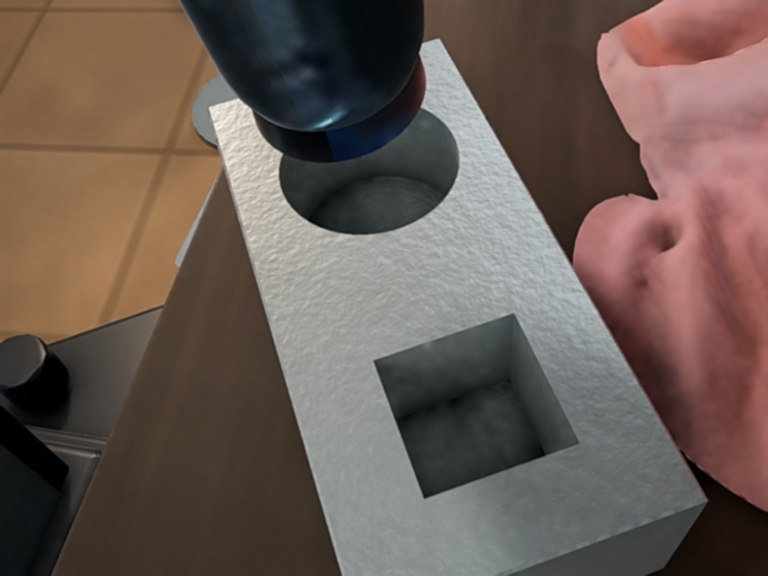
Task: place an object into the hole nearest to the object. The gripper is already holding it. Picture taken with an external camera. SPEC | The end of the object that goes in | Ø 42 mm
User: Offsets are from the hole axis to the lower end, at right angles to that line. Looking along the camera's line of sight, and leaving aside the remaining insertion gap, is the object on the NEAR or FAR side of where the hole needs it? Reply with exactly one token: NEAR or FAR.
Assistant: NEAR

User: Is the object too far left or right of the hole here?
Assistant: left

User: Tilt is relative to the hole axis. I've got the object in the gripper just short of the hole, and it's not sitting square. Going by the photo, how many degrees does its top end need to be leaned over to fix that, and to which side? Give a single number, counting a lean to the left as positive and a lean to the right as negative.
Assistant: -5°

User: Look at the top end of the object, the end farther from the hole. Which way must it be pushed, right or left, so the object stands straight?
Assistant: Right

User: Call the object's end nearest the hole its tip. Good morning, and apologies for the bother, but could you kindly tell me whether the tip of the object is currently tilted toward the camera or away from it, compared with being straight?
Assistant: Away

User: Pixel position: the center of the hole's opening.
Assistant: (368, 162)

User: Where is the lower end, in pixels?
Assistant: (339, 94)

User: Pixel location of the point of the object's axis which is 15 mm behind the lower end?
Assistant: (322, 42)

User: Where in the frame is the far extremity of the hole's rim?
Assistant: (356, 100)

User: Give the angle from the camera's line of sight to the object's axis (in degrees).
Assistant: 44

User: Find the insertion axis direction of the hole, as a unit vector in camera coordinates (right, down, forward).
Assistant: [0.10, 0.56, 0.83]

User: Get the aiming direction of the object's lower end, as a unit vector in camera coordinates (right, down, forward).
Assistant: [0.17, 0.47, 0.86]

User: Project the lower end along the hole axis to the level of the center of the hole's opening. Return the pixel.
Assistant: (353, 170)

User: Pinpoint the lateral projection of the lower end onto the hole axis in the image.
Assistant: (355, 87)

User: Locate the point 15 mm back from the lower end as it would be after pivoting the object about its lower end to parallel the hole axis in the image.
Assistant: (328, 37)

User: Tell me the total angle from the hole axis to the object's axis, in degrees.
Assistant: 7
